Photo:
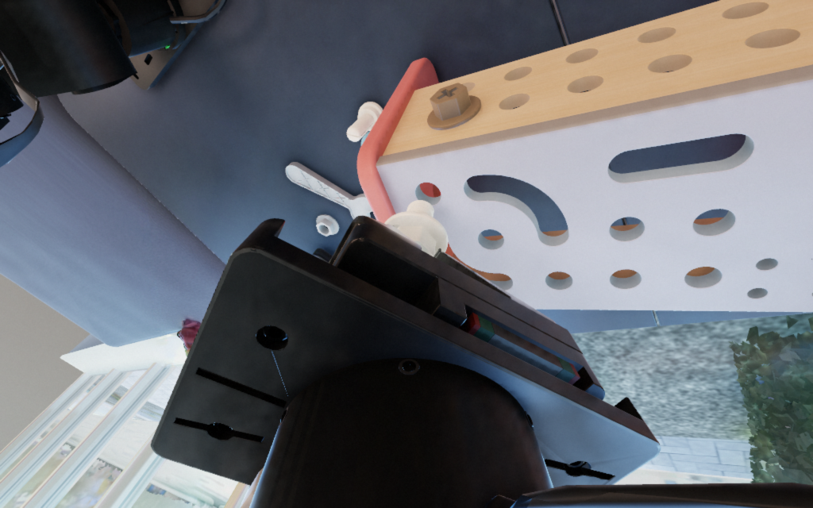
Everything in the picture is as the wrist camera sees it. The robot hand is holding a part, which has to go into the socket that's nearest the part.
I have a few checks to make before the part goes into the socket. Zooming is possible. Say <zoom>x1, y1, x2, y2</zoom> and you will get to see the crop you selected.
<zoom>360, 140, 470, 250</zoom>
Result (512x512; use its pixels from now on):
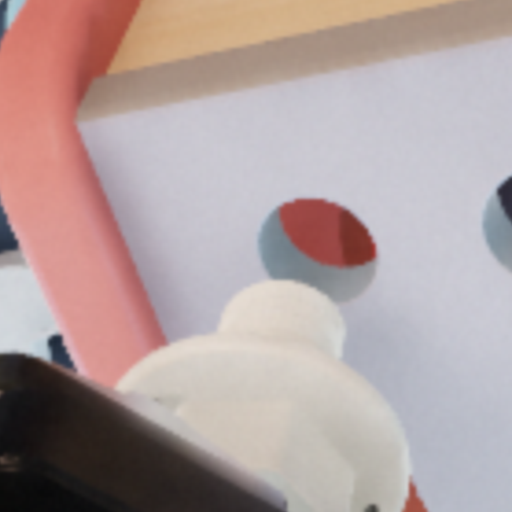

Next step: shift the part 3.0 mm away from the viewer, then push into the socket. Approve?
No. Swing the part's back end 8° to the left and 3° away from the viewer, pivoting on its leading end. Then make that move, and slide it straight in.

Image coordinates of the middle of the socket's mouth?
x=317, y=253

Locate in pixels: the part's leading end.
x=288, y=320

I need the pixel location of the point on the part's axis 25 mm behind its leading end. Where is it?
x=257, y=458

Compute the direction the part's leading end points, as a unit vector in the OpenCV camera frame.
[0.16, -0.67, 0.72]

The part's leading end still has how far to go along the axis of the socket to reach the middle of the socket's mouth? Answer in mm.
18.3 mm

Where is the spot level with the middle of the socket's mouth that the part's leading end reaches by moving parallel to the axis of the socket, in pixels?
x=329, y=236
